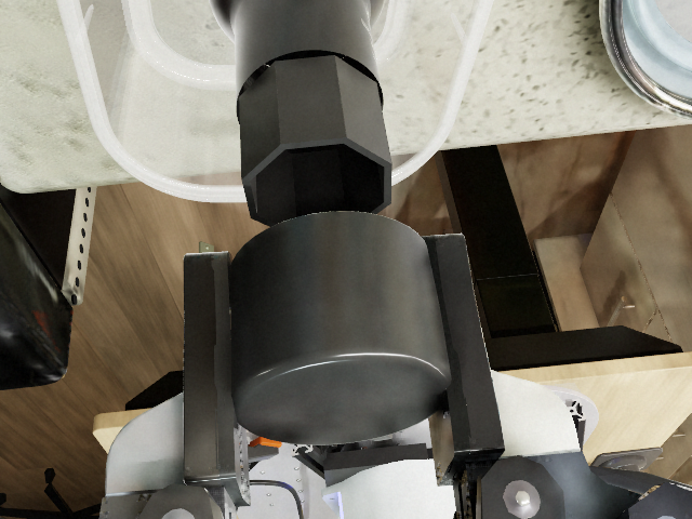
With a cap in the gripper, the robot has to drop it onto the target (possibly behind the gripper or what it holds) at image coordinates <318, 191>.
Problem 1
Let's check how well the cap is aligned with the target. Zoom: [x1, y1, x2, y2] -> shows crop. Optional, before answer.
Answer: [150, 60, 530, 440]
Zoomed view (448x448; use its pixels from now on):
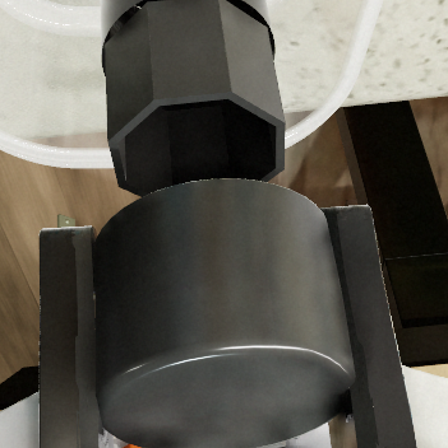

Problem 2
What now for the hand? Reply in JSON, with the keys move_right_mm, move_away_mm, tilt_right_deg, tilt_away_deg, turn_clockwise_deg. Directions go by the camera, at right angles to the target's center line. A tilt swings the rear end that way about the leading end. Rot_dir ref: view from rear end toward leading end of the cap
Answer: {"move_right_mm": -0.4, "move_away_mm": -0.1, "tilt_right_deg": 1, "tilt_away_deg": 0, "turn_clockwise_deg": 0}
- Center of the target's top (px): (199, 155)
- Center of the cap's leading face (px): (212, 249)
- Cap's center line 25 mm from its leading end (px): (227, 410)
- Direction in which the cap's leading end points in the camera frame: [-0.09, -0.82, 0.56]
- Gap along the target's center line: 17.9 mm
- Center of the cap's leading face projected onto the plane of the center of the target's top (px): (201, 155)
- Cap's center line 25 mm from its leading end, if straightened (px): (229, 410)
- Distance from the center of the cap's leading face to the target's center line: 0.4 mm
